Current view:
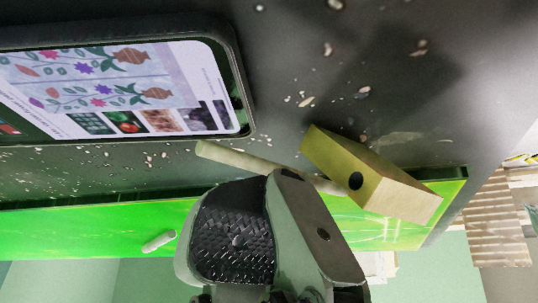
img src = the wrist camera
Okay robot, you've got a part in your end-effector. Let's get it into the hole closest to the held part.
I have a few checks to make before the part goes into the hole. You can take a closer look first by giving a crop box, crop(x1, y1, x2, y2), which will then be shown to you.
crop(280, 130, 380, 230)
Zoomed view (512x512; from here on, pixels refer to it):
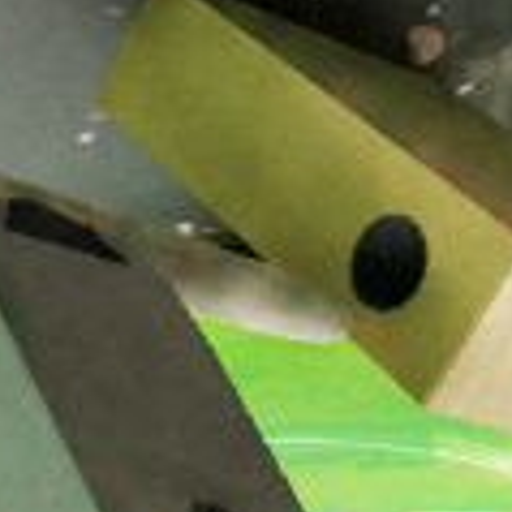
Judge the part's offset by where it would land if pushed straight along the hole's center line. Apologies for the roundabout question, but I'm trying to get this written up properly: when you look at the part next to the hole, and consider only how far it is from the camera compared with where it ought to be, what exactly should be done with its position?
Move it closer to the camera
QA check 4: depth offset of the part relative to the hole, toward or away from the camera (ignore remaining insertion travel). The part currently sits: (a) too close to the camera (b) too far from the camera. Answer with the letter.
b
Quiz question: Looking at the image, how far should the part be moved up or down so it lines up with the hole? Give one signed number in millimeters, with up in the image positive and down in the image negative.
+6.1 mm
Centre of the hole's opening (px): [388, 262]
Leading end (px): [343, 322]
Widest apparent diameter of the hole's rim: 94 px
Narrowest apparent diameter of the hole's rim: 70 px
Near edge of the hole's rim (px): [423, 272]
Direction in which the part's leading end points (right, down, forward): [0.81, 0.28, 0.52]
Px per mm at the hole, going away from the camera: 8.7
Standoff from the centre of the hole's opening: 1.6 mm
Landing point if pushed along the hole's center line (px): [355, 326]
